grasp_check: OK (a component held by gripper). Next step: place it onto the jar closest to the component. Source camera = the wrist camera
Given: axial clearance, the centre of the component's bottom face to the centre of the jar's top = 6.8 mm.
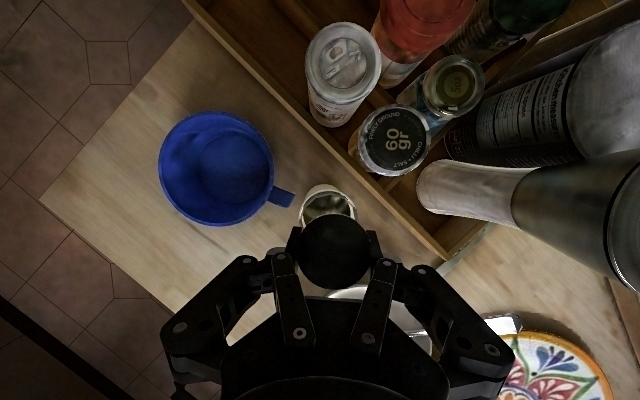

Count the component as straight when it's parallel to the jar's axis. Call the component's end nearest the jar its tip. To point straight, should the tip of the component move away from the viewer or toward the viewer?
toward

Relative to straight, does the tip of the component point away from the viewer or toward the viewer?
away

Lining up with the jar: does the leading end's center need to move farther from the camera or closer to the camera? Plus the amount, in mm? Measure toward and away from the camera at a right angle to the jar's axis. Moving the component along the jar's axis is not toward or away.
Closer, 16.9 mm

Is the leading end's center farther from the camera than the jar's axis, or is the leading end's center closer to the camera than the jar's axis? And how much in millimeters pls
Farther, 16.9 mm

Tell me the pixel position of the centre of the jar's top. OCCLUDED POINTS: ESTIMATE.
[329, 223]

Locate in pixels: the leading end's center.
[333, 247]

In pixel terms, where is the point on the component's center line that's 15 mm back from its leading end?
[333, 252]

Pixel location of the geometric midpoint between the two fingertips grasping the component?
[333, 238]

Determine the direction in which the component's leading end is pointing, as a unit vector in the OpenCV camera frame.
[0.04, -0.01, 1.00]

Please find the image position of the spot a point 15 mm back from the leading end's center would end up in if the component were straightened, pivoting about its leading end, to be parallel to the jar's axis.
[335, 254]

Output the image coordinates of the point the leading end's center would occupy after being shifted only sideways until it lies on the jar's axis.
[329, 225]

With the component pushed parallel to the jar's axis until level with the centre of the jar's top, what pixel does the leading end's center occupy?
[332, 245]

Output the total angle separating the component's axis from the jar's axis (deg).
8 deg

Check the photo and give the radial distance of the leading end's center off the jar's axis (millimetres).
17.0 mm
